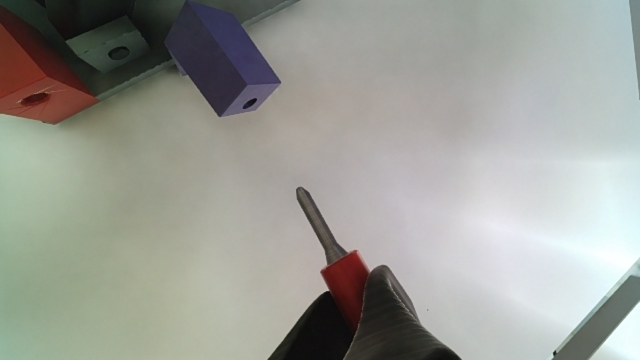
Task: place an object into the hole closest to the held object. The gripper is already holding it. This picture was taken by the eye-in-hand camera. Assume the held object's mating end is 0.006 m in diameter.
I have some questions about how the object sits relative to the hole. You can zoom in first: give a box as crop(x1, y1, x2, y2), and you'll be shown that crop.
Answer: crop(160, 40, 400, 280)
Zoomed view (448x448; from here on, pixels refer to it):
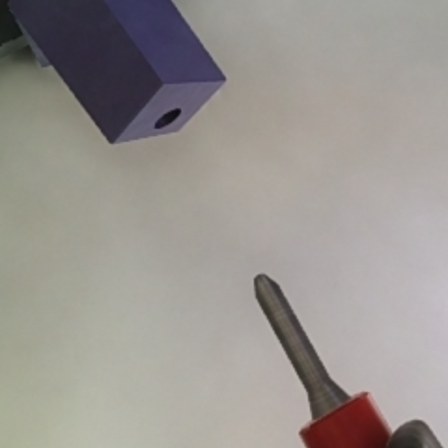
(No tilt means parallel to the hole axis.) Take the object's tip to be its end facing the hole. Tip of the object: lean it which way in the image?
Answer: Left
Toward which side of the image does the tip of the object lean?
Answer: Right
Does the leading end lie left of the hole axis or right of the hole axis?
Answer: left
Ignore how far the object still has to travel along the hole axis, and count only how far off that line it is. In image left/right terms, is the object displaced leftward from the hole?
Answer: Yes
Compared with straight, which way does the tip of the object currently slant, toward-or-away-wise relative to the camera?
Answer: Away from the camera
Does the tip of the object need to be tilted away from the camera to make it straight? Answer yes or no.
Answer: no
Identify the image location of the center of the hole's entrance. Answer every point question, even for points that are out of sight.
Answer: [167, 118]
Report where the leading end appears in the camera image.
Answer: [258, 275]
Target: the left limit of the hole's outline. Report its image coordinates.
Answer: [154, 128]
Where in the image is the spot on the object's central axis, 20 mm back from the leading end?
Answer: [301, 354]
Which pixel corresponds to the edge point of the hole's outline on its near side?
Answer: [164, 114]
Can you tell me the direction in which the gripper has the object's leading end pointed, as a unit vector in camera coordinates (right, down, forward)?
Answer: [-0.49, -0.84, 0.23]
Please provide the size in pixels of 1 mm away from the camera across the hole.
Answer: 1.5
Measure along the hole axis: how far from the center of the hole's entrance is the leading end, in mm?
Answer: 39.6 mm
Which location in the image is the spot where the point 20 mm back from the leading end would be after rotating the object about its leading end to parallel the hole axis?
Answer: [309, 346]
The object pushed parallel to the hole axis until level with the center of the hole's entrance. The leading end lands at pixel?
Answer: [152, 130]
